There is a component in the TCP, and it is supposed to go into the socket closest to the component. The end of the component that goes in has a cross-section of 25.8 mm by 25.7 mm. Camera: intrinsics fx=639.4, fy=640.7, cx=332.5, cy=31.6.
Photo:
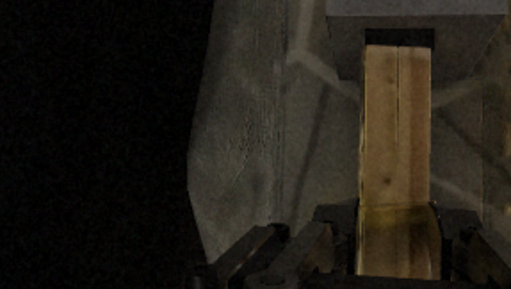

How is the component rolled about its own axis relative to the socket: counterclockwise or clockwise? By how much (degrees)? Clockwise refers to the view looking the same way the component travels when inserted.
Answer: 8.4° clockwise
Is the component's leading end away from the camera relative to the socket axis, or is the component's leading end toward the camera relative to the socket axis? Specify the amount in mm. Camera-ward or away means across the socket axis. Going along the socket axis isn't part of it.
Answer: Hard to tell from this view: somewhere between 0.0 mm and 10.0 mm away. I'd look again from closer, or from another side.
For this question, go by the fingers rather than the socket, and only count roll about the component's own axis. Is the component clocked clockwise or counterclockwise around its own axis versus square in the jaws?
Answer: Clockwise
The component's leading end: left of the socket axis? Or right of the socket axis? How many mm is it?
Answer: 1.6 mm left
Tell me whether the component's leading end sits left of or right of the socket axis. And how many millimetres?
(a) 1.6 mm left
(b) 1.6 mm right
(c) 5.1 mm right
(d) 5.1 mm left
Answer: a
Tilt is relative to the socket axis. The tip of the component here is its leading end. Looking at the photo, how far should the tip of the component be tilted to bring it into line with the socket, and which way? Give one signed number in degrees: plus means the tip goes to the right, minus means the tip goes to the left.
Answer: -1.9°
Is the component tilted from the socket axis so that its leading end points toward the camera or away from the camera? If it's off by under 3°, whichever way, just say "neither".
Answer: Toward
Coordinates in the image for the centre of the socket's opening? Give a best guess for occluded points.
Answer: [399, 40]
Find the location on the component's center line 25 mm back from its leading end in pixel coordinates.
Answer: [394, 119]
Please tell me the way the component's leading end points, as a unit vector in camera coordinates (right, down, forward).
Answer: [0.03, -0.97, 0.22]
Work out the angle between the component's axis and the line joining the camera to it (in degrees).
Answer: 78.9
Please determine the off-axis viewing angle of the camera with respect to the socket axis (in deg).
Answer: 73.4
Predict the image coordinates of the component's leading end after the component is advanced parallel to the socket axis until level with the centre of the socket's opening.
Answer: [394, 43]
